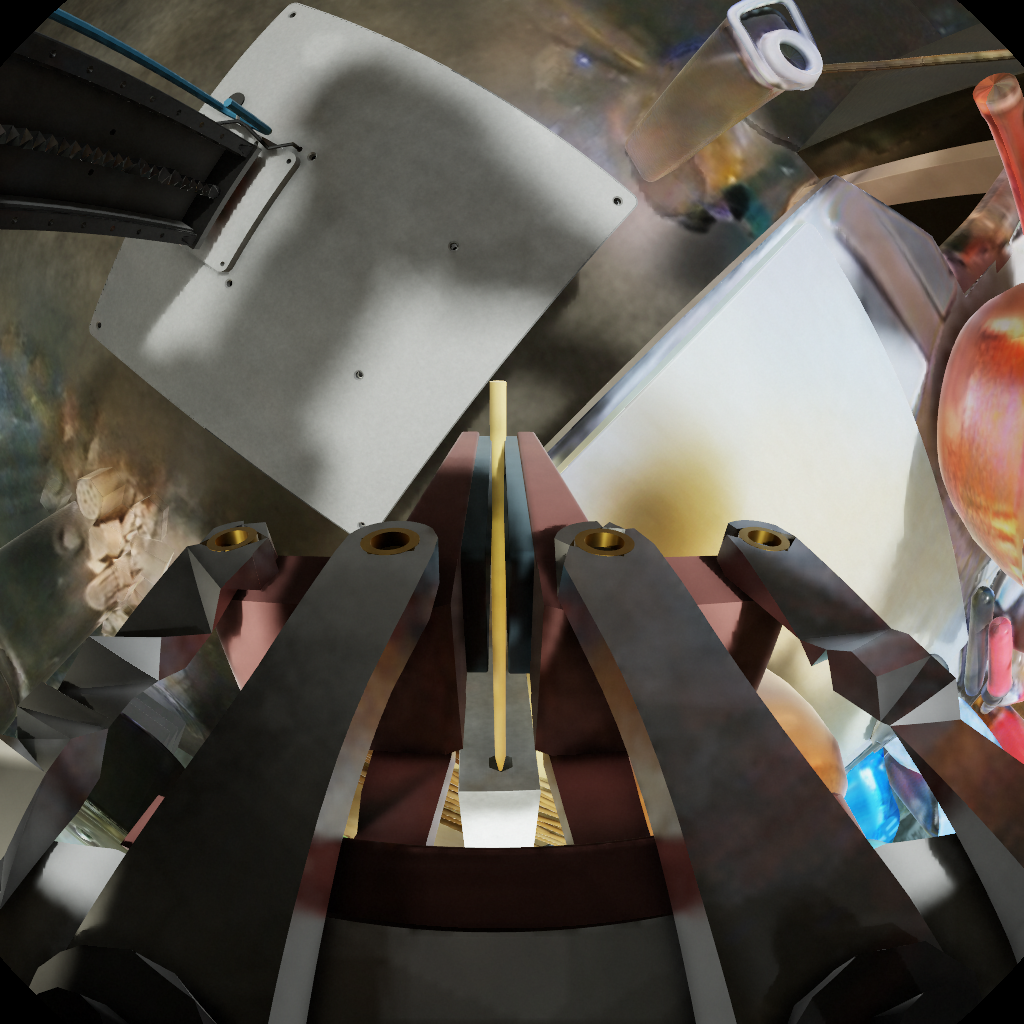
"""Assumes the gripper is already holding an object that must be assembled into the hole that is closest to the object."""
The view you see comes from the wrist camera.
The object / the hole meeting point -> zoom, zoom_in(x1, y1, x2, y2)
zoom_in(450, 710, 550, 810)
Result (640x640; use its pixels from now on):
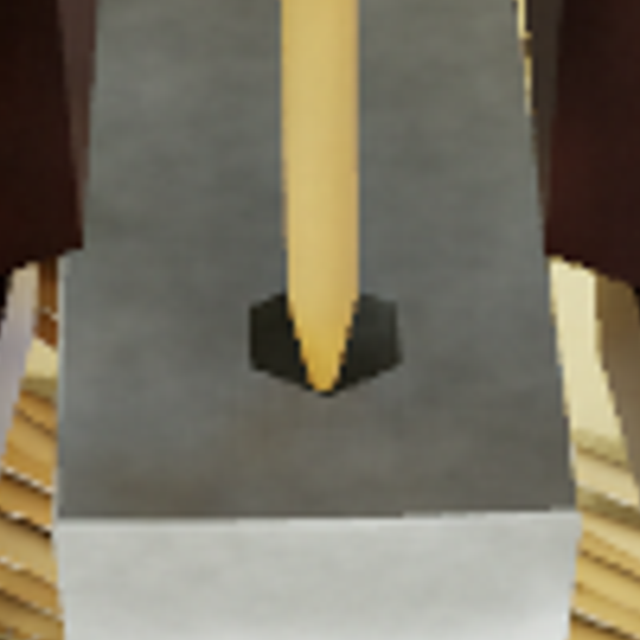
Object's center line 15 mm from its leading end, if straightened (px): (324, 221)
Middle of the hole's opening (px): (324, 336)
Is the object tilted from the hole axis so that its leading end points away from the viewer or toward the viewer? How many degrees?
0°
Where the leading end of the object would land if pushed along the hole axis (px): (322, 403)
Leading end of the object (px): (323, 380)
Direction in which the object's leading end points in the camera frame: [-0.01, 0.92, 0.38]
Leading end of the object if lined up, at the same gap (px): (324, 312)
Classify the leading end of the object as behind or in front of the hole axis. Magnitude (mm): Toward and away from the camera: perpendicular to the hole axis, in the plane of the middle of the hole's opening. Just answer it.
5.0 mm in front
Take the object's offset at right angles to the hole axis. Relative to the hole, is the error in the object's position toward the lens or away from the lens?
Toward the lens
